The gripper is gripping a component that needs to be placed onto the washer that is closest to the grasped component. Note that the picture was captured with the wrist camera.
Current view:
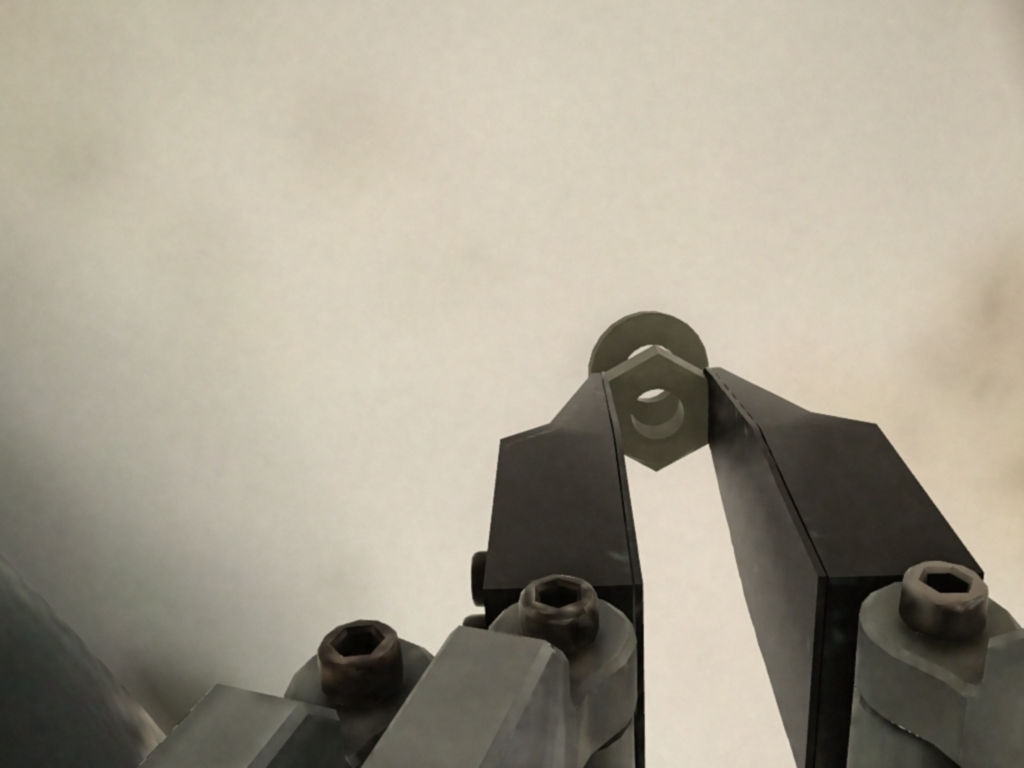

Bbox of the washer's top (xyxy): [591, 313, 709, 432]
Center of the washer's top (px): [651, 373]
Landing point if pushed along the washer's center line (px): [637, 389]
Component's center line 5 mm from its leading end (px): [656, 412]

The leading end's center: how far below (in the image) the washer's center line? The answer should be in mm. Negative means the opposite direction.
2
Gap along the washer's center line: 8 mm
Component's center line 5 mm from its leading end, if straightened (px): [664, 409]

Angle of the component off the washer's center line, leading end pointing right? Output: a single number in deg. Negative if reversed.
12

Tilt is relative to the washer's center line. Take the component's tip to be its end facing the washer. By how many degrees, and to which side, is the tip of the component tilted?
12° to the right
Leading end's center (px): [653, 400]
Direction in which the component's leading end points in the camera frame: [0.04, -0.28, 0.96]
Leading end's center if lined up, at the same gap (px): [667, 384]

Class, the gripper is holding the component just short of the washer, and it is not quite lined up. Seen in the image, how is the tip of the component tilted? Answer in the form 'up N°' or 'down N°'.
up 4°
